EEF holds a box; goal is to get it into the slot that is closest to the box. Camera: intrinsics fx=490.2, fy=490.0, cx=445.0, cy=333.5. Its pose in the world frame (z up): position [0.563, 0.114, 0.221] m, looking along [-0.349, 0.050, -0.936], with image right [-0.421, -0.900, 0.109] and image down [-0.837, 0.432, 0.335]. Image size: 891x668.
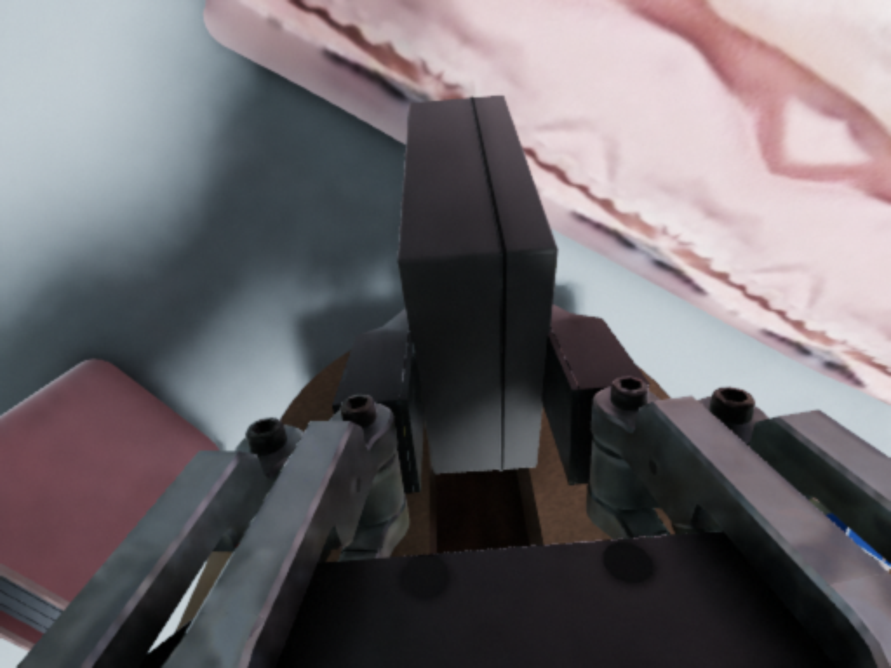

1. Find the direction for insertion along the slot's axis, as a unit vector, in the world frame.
[-0.90, 0.31, -0.31]
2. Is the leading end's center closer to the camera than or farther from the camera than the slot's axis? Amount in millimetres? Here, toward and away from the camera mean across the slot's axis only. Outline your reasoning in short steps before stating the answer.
Leading end at x=474, y=363, slot at x=475, y=439
Gap along the axis ≈ 11.1 mm
Pushed straight in, it lands at x=475, y=387
Its miss has a component of 50.9 px farther from the camera
Scale that way ≈ 2.29 px/mm
Offset = 50.9 / 2.29 = 22.2 mm
So: 22.2 mm farther
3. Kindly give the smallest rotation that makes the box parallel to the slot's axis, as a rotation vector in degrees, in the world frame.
[2, 5, -1]
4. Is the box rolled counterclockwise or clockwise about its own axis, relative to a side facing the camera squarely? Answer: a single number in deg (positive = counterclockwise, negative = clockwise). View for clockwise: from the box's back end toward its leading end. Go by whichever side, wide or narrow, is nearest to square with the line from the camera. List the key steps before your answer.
Across its leading end, its midline runs from x=431, y=366 to x=517, y=360
Square to the camera, that would run from x=431, y=365 to x=517, y=361
So it's rolled about 2° counterclockwise
So: 2
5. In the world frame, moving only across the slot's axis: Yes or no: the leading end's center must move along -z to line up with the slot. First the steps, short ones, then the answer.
Move right ≈ -0.5 mm, along [-0.37, -0.92, 0.15]
Move farther from the camera ≈ -22.2 mm, along [0.23, -0.25, -0.94]
z: -0.5 × 0.15 + -22.2 × -0.94 = 20.8 mm
So: no
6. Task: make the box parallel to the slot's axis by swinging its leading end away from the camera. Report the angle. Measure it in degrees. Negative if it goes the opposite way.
-5
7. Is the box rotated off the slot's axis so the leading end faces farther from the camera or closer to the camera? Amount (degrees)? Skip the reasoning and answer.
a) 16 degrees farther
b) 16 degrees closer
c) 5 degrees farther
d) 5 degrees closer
c
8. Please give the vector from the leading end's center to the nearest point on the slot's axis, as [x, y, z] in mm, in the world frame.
[-5.0, 5.9, 20.8]
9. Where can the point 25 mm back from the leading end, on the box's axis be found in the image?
x=471, y=305
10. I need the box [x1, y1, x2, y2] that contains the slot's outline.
[428, 351, 548, 573]
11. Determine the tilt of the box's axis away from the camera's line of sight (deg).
43
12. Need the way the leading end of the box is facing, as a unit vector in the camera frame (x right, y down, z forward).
[0.07, 0.72, 0.69]
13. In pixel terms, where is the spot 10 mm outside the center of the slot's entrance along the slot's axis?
x=474, y=416
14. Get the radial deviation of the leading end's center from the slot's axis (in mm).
22.2
